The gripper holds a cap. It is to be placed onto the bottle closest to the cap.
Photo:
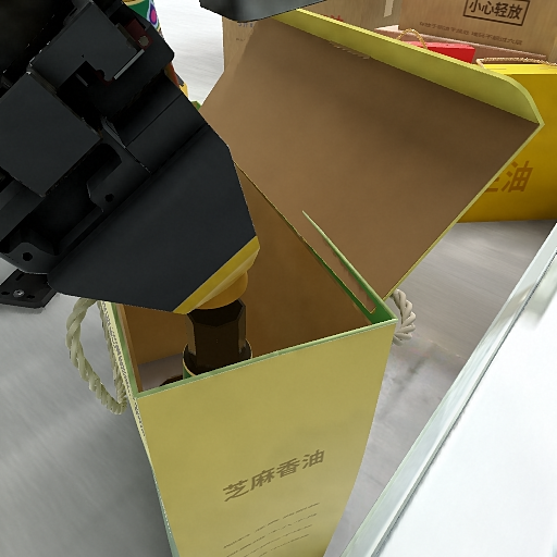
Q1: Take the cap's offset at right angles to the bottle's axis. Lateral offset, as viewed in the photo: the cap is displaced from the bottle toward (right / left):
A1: Left
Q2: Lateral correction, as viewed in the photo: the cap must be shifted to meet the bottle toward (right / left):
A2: Right
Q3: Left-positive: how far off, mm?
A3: 2.0 mm
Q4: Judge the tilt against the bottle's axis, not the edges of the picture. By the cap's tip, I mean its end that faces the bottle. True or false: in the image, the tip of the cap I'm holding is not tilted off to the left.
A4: True
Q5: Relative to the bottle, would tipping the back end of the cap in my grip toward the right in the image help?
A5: Yes
